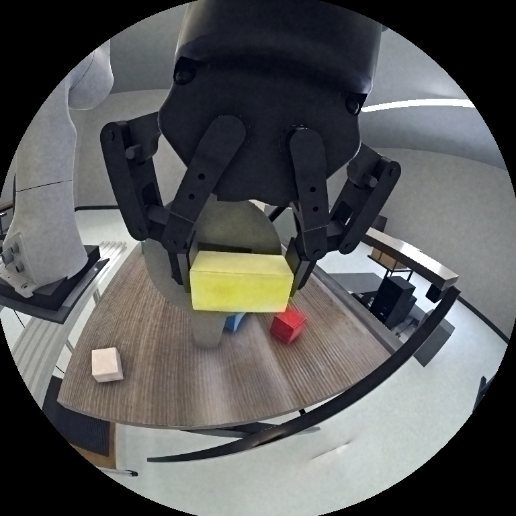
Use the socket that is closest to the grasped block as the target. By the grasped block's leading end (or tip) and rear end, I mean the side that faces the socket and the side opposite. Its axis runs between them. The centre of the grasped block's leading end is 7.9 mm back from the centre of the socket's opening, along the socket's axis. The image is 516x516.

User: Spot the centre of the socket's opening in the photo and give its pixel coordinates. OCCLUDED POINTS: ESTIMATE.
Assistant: [210, 264]
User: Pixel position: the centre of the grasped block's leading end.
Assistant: [240, 270]
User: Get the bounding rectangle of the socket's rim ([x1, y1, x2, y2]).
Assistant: [170, 238, 256, 287]
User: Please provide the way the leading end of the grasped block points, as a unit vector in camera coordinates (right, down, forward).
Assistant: [-0.13, -0.44, 0.89]
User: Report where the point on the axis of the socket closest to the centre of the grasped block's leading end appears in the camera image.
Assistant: [209, 269]
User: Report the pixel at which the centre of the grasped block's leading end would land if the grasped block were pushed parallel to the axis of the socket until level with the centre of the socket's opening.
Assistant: [239, 265]
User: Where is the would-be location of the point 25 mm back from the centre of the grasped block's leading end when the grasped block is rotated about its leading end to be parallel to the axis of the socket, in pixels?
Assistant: [242, 290]
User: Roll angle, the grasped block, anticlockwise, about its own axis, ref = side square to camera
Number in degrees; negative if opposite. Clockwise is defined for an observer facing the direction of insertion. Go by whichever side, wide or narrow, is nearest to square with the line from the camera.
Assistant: -9
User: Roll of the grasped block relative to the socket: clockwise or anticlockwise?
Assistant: anticlockwise
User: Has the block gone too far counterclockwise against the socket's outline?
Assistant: Yes
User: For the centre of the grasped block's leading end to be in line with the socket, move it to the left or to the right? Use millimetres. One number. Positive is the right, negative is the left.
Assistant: -22
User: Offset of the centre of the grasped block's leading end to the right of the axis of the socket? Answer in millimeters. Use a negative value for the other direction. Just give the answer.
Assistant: 22
